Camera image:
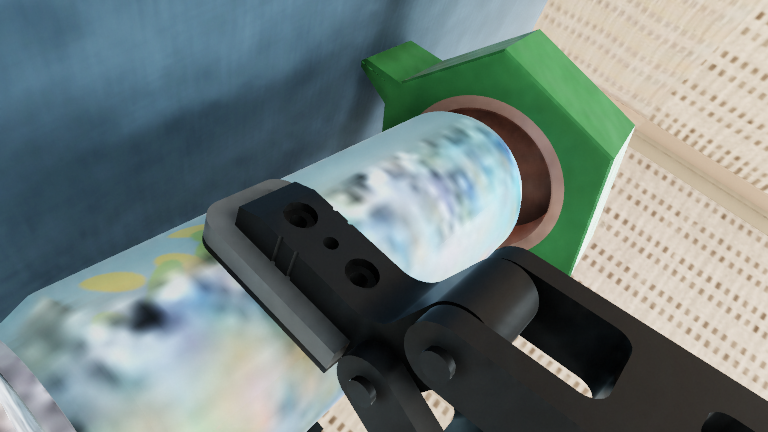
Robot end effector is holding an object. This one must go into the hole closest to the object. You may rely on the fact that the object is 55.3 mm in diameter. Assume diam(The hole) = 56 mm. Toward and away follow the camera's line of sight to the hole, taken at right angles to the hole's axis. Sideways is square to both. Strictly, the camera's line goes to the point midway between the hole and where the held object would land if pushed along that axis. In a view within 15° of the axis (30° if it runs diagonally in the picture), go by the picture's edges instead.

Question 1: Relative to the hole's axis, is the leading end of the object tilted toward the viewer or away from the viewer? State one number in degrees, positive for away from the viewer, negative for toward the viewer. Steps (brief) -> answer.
Leading end at (457, 180)
50 mm back along its center line: (376, 235)
If it were straight, that would be at (386, 244)
The difference has a component of 1.6 px away from the viewer
At about 2.31 px/mm, that's 1.6 / 2.31 = 0.7 mm
Its back end leans asin(0.7 / 50) = 1° that way, so its leading end points toward the viewer
Answer: -1

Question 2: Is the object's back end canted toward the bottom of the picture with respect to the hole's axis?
No

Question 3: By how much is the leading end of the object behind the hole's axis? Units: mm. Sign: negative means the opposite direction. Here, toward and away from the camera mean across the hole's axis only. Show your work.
Leading end at (457, 180), hole at (476, 180)
Gap along the axis ≈ 4.8 mm
Pushed straight in, it lands at (463, 175)
Its miss has a component of 5.6 px away from the viewer
Scale that way ≈ 2.24 px/mm
Offset = 5.6 / 2.24 = 2.5 mm
Answer: 2.5

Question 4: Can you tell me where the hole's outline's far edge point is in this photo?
(433, 219)

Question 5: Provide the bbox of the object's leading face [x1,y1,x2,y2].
[401, 112, 523, 243]

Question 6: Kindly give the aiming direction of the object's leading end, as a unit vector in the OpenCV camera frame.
[0.59, -0.38, 0.71]

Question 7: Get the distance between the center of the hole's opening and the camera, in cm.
20.3 cm
